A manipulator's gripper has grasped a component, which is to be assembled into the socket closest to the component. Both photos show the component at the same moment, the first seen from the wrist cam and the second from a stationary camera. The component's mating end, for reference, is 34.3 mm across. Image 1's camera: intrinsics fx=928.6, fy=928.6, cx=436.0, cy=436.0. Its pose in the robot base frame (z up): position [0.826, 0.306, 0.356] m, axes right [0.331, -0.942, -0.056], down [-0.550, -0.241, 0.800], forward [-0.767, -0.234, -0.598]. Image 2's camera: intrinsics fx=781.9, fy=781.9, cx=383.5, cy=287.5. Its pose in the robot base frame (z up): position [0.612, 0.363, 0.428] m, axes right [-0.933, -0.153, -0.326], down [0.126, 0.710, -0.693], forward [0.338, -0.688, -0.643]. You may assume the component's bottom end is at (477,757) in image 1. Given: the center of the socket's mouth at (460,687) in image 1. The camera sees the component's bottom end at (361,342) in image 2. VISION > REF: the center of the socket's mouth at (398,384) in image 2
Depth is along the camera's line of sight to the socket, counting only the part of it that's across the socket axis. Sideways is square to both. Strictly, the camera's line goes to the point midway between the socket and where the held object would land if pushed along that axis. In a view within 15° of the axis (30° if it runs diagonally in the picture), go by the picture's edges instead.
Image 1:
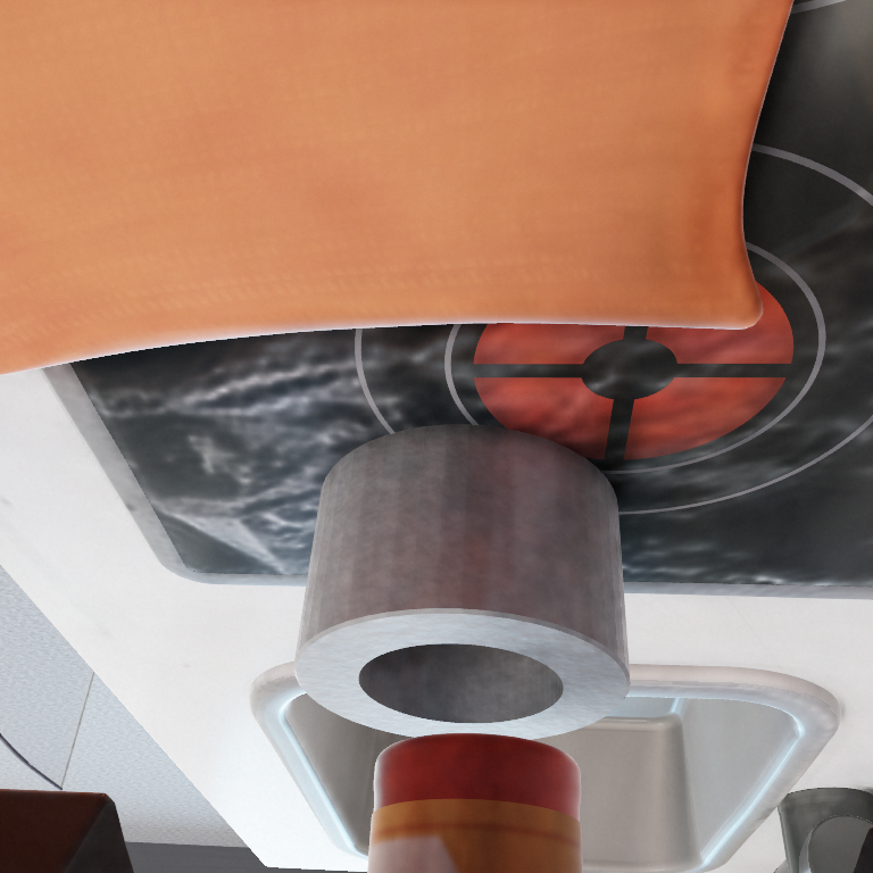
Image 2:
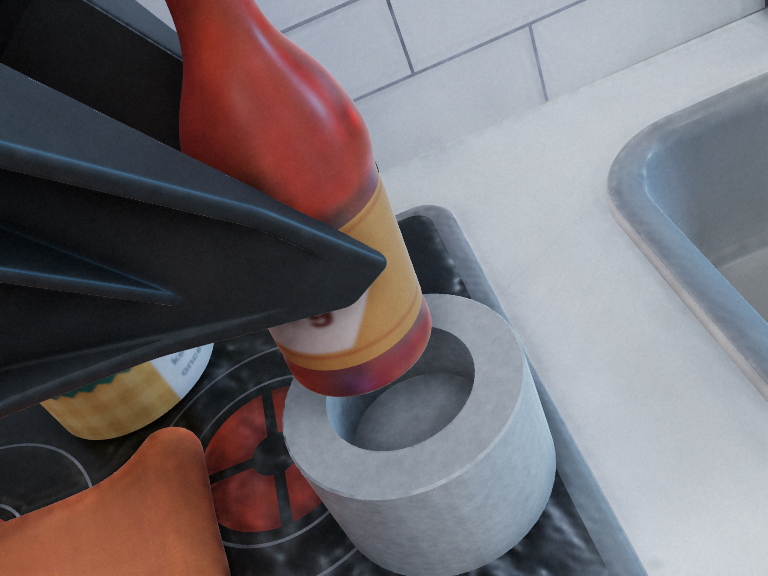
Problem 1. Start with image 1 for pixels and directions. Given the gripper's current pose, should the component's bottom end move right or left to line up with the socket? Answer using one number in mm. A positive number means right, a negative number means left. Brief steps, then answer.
Leading end at (477,757), socket at (460,687)
Gap along the axis ≈ 13.7 mm
Pushed straight in, it lands at (480,679)
Its miss has a component of 19.4 px right
Scale that way ≈ 5.58 px/mm
Offset = 19.4 / 5.58 = 3.5 mm
So: -3.5

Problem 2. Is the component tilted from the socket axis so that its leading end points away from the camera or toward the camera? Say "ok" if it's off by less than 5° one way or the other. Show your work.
If it were straight, the component would be seen about 72° from end-on
It's seen about 75° from end-on
Its rear end leans 75 - 72 = 3° away from the camera, so its leading end points toward the camera
So: ok

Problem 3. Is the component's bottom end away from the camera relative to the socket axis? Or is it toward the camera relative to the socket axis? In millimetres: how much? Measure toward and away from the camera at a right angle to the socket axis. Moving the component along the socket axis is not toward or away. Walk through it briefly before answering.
Image 1: leading end at (477,757), socket at (460,687)
Image 2: leading end at (361,342), socket at (398,384)
Let g be the gap along the axis, d the offset away from image 1's camera, and s the offset to the right in image 1
s ≈ 3.5 mm
In image 1 it looks 11.3 mm out along the axis: 0.93 g + 0.37 d = 11.3
In image 2 it looks -3.2 mm across the axis (right is positive): 0.99 d + 0.15 s = -3.2
Solving: g = 13.6 mm, d = -3.8 mm
So: toward, 3.8 mm
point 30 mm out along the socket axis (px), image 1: (452,865)
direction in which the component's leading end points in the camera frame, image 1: [0.05, -0.83, 0.56]
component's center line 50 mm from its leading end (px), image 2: (282,166)
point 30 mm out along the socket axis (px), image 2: (354,297)
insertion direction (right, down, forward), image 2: [0.33, 0.69, 0.64]
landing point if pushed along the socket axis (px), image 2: (381,379)
